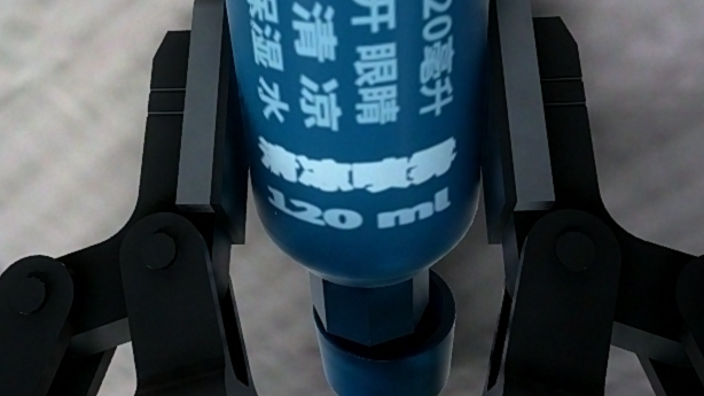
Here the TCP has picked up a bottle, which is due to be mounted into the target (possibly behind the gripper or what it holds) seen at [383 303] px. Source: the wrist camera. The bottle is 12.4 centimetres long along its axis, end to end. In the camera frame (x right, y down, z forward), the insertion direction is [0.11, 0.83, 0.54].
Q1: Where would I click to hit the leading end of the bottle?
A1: (369, 301)
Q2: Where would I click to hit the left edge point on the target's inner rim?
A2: (322, 305)
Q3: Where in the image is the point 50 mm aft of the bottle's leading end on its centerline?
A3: (359, 81)
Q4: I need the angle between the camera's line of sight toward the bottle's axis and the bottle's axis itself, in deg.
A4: 44°
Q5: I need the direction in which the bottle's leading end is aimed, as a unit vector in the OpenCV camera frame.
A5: [0.10, 0.83, 0.54]
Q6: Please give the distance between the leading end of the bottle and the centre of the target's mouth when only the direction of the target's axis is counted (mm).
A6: 3.0 mm
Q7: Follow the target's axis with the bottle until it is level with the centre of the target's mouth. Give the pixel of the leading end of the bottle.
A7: (370, 312)
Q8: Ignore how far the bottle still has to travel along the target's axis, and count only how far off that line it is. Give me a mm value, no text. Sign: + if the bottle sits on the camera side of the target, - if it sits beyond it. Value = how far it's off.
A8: 2.2
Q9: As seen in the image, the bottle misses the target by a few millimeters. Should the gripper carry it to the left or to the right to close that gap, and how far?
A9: To the right, 2.6 mm
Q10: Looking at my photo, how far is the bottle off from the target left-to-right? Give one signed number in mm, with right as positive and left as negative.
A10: -2.6 mm
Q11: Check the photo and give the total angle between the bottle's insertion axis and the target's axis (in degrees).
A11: 0°
